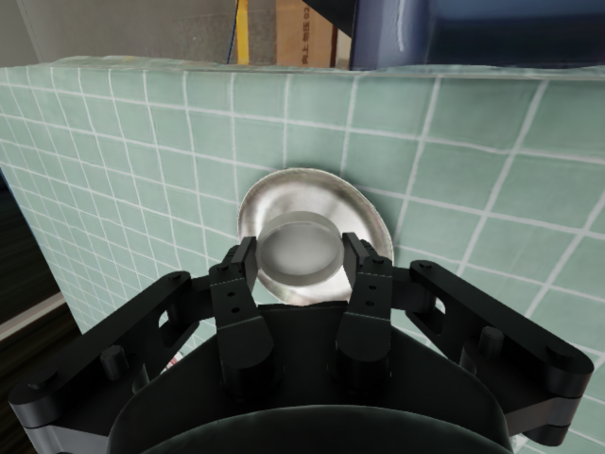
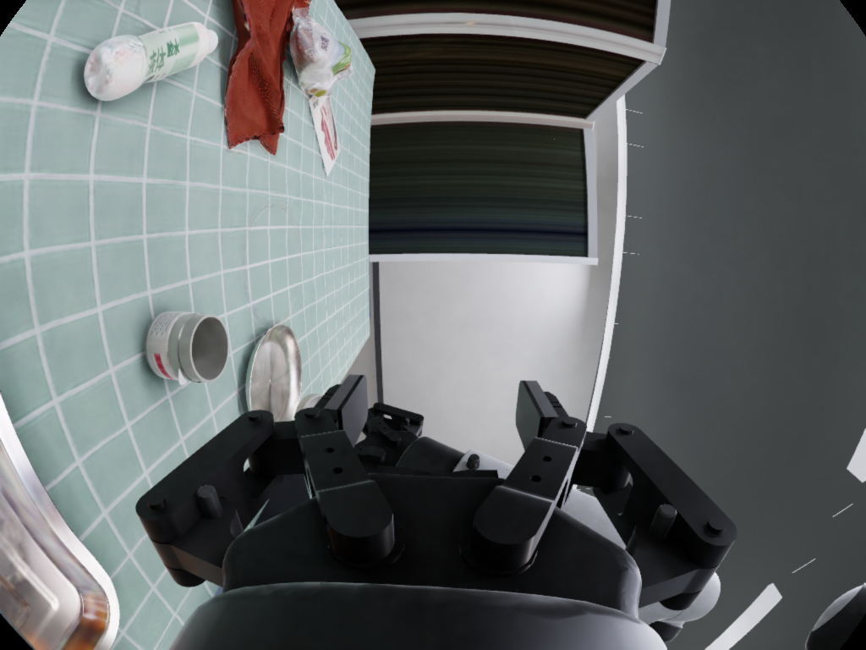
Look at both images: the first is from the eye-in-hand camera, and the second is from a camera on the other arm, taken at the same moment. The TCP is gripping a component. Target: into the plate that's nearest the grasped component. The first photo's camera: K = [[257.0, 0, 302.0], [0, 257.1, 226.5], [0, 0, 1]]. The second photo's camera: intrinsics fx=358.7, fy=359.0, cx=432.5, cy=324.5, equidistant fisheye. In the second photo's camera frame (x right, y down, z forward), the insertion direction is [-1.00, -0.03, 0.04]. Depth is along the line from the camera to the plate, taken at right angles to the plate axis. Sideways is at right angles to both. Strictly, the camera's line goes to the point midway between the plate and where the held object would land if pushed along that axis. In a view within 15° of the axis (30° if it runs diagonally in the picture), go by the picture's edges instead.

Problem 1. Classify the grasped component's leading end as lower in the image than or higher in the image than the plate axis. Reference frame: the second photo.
Lower
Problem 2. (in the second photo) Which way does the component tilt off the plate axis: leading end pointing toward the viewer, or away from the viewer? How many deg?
27.9 degrees away
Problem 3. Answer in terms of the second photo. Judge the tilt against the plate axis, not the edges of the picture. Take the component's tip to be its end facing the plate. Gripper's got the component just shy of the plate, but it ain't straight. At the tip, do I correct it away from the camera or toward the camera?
Toward
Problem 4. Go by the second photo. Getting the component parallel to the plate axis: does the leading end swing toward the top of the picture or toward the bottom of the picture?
Down
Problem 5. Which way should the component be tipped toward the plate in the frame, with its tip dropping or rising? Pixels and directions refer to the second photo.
dropping
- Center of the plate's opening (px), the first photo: [305, 249]
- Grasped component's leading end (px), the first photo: [299, 245]
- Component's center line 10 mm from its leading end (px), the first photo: [300, 256]
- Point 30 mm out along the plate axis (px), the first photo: [289, 268]
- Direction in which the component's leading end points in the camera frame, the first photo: [-0.05, -0.59, 0.81]
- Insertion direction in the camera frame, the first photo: [0.41, -0.40, 0.82]
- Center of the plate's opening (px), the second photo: [279, 384]
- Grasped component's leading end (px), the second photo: [312, 416]
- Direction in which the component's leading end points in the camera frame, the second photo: [-0.86, -0.01, 0.51]
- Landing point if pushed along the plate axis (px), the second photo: [278, 412]
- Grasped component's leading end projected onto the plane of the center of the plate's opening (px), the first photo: [323, 219]
